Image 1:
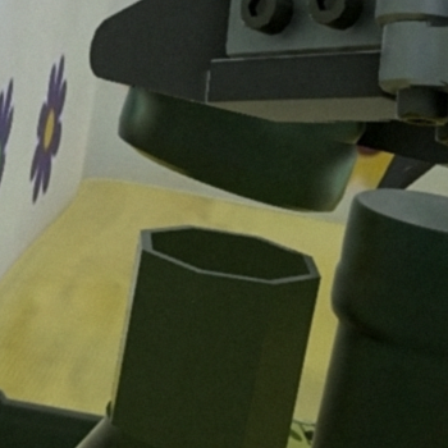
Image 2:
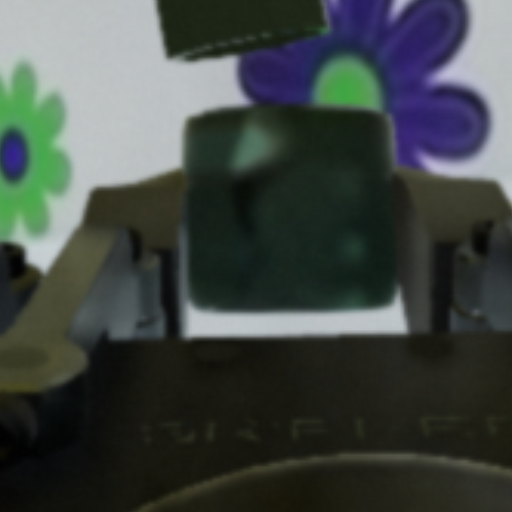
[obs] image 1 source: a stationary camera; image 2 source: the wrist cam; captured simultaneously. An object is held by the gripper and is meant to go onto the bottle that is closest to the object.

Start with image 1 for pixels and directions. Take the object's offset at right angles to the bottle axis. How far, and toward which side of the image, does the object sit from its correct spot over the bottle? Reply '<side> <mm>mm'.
left 2.5mm
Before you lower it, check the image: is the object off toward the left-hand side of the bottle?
Yes
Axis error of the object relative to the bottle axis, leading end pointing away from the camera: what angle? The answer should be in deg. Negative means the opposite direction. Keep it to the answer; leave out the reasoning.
-5
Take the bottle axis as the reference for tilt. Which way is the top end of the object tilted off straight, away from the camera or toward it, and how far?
Away from the camera, 5 degrees
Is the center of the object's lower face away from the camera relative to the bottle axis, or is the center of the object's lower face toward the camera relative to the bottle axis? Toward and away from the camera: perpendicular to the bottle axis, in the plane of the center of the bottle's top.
toward
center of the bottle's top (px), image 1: [229, 253]
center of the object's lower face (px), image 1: [224, 178]
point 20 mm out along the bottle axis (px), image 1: [255, 112]
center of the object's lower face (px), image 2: [287, 111]
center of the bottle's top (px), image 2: [250, 45]
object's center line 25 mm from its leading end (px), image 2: [292, 283]
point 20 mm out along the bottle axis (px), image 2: [276, 177]
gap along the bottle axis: 0.0108 m
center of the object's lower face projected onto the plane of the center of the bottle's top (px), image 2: [273, 41]
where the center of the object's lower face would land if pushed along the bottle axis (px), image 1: [210, 254]
